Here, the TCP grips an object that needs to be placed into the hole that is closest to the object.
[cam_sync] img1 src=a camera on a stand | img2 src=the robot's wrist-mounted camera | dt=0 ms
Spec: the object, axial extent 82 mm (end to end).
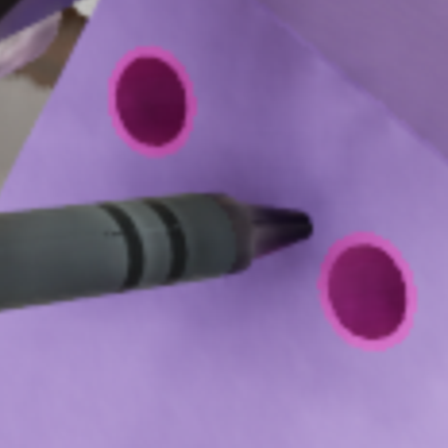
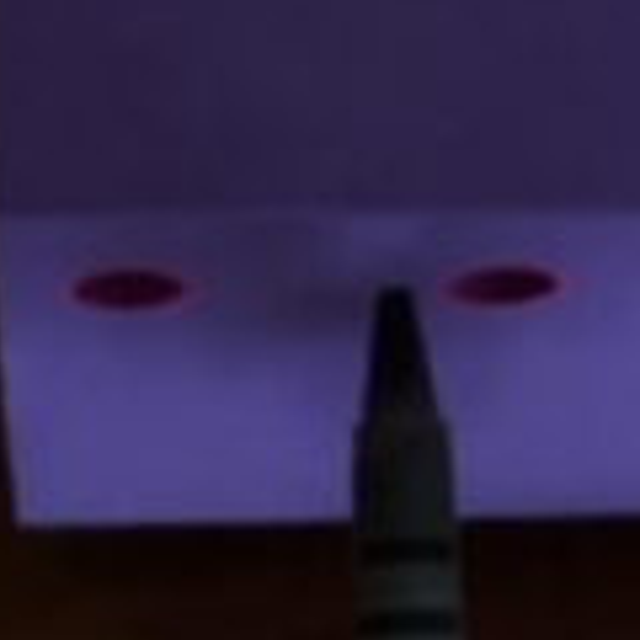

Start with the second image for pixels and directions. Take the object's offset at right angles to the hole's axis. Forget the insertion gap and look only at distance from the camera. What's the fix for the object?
Move it away from the camera.

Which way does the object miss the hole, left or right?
left

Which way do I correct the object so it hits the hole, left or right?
right
